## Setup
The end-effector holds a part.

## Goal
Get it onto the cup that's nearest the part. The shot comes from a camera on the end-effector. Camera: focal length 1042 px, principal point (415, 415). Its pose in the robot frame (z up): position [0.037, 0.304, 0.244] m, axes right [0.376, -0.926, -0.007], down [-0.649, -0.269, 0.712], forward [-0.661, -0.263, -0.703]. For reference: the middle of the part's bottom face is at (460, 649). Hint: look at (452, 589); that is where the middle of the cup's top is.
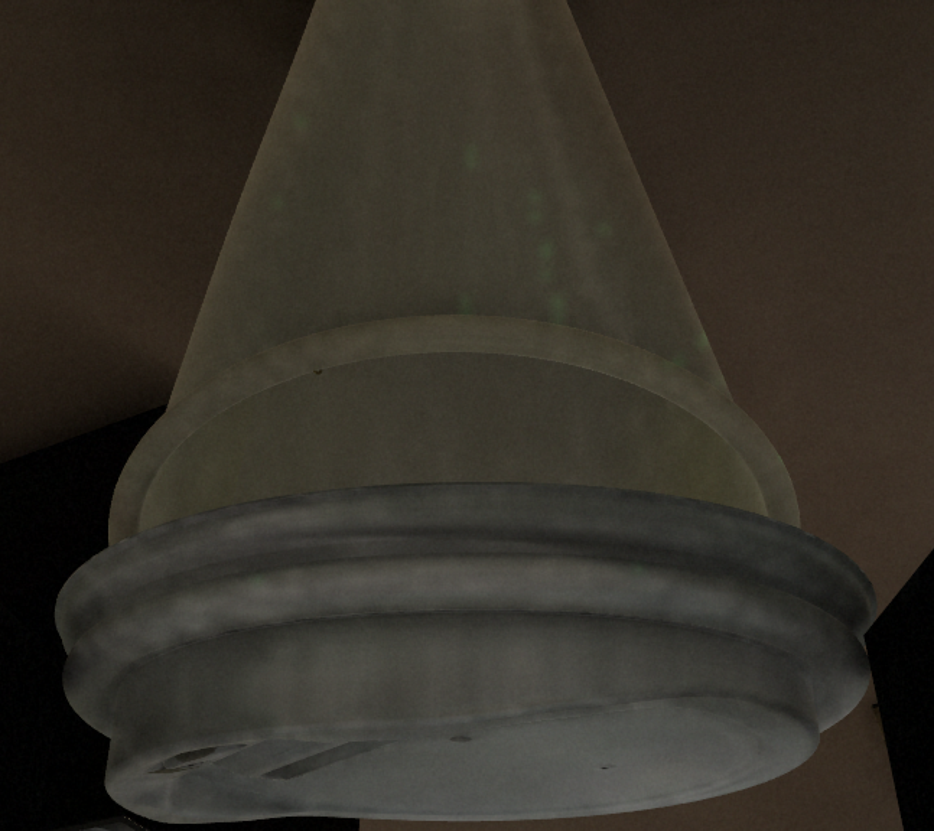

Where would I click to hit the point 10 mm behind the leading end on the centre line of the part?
(461, 735)
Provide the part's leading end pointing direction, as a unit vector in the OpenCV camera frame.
[0.00, -0.87, 0.50]
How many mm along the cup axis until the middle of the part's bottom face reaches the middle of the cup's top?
12.7 mm
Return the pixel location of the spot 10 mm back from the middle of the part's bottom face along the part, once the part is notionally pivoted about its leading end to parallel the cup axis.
(462, 727)
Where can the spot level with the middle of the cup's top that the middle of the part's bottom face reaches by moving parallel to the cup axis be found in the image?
(457, 563)
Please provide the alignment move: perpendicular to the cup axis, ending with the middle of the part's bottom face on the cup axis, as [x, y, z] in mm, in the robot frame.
[-5.4, -1.7, 0.0]
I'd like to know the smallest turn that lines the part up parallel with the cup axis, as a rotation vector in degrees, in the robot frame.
[-6, 14, 0]
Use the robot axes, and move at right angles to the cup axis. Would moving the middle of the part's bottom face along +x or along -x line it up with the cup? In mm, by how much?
5.4 mm -x
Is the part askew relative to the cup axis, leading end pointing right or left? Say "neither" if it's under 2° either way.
neither
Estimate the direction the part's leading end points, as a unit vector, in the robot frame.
[0.23, 0.10, -0.97]
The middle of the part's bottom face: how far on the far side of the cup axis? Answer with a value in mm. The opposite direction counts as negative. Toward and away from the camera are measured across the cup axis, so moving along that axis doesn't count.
-5.6
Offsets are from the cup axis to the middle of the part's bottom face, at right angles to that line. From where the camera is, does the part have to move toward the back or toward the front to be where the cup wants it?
back
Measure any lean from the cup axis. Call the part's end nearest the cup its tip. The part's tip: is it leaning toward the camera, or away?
toward
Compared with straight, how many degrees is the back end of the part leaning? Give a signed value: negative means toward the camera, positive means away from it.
+15°
